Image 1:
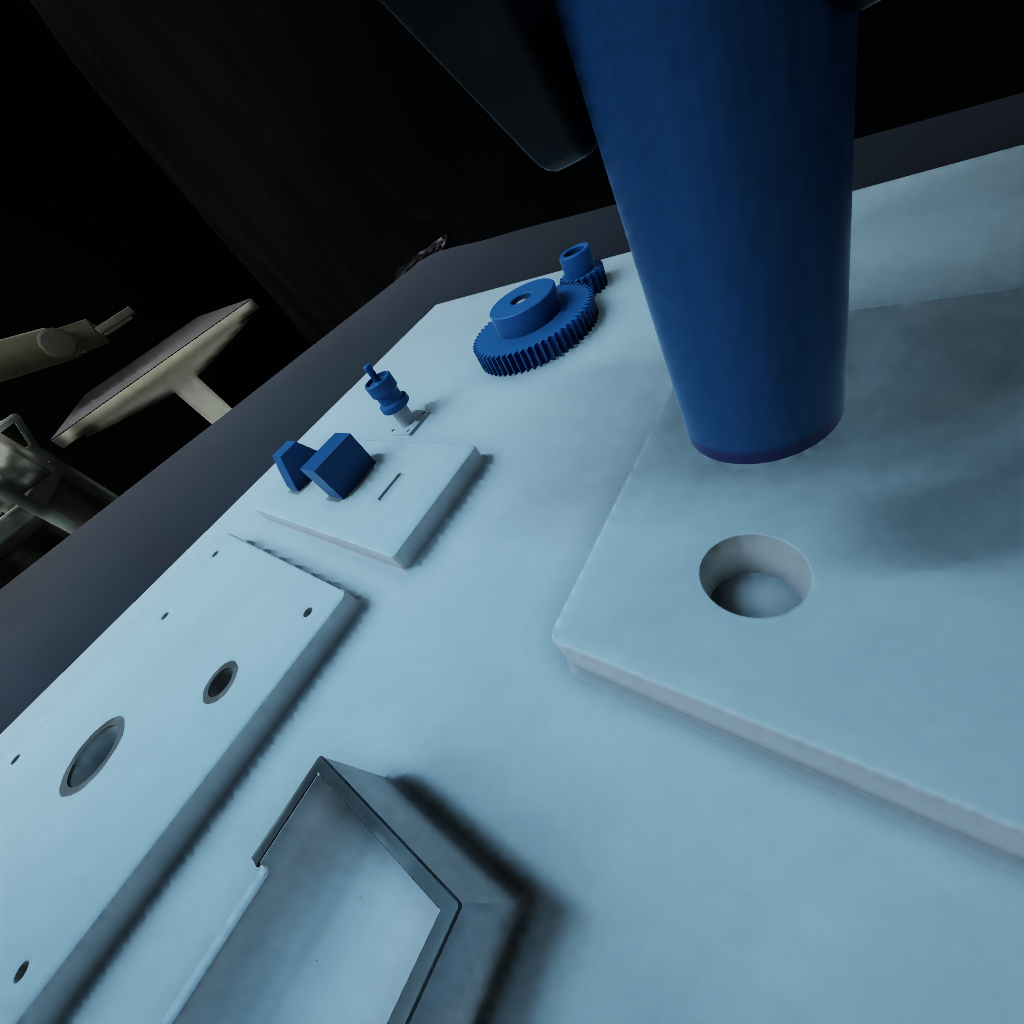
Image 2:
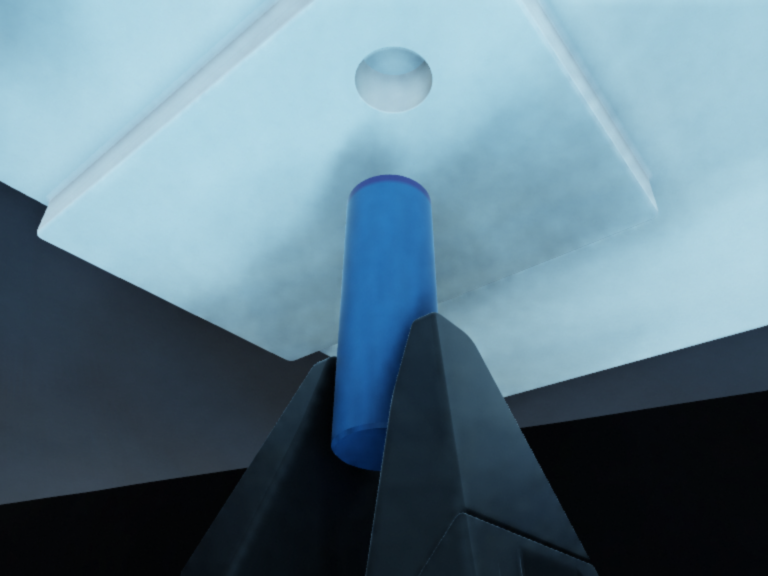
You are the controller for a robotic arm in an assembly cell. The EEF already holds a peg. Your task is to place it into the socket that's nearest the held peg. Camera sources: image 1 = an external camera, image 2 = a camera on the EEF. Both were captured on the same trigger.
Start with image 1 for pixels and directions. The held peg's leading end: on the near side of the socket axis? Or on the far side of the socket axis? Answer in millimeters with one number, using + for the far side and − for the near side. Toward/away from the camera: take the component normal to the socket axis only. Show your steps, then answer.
Image 1: leading end at [759, 416], socket at [752, 572]
Image 2: leading end at [389, 205], socket at [393, 82]
Let g be the gap along the axis, d the offset away from image 1's camera, and s the offset to the right in image 1
s ≈ 1.9 mm
In image 1 it looks 18.5 mm out along the axis: 0.53 g + 0.85 d - 0.02 s = 18.5
In image 2 it looks -0.5 mm across the axis (right is positive): 0.8 d - 0.6 s = -0.5
Solving: g = 33.7 mm, d = 0.8 mm
Final answer: 0.8
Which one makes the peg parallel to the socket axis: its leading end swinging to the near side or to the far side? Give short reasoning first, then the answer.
Leading end at [759, 416]
30 mm back along its center line: [714, 114]
If it were straight, that would be at [747, 93]
The difference has a component of 3.6 px to the near side
At about 3.05 px/mm, that's 3.6 / 3.05 = 1.2 mm
Its back end leans asin(1.2 / 30) = 2° that way, so its leading end points to the far side
Final answer: near side
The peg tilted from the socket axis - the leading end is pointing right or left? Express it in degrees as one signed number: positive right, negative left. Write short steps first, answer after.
Leading end at [759, 416]
30 mm back along its center line: [714, 114]
If it were straight, that would be at [747, 93]
The difference has a component of 36.5 px left
At about 17.26 px/mm, that's 36.5 / 17.26 = 2.1 mm
Its back end leans asin(2.1 / 30) = 4° that way, so its leading end points right
Final answer: 4
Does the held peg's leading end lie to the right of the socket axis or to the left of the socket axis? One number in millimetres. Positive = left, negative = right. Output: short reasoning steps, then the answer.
Leading end at [759, 416], socket at [752, 572]
Gap along the axis ≈ 34.0 mm
Pushed straight in, it lands at [764, 568]
Its miss has a component of 12.8 px right
Scale that way ≈ 6.67 px/mm
Offset = 12.8 / 6.67 = 1.9 mm
Final answer: -1.9
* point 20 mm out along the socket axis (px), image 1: [746, 498]
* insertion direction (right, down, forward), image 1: [0.42, 0.63, 0.65]
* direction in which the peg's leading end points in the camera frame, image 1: [0.49, 0.59, 0.64]
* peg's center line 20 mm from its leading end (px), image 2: [388, 287]
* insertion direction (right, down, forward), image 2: [0.02, -0.83, 0.56]
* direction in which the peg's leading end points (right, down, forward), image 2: [0.01, -0.78, 0.62]
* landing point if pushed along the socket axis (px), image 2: [391, 89]
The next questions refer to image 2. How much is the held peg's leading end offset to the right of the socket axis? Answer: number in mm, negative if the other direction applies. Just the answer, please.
-0.5
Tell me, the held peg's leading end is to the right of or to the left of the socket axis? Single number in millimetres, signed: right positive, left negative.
-0.5
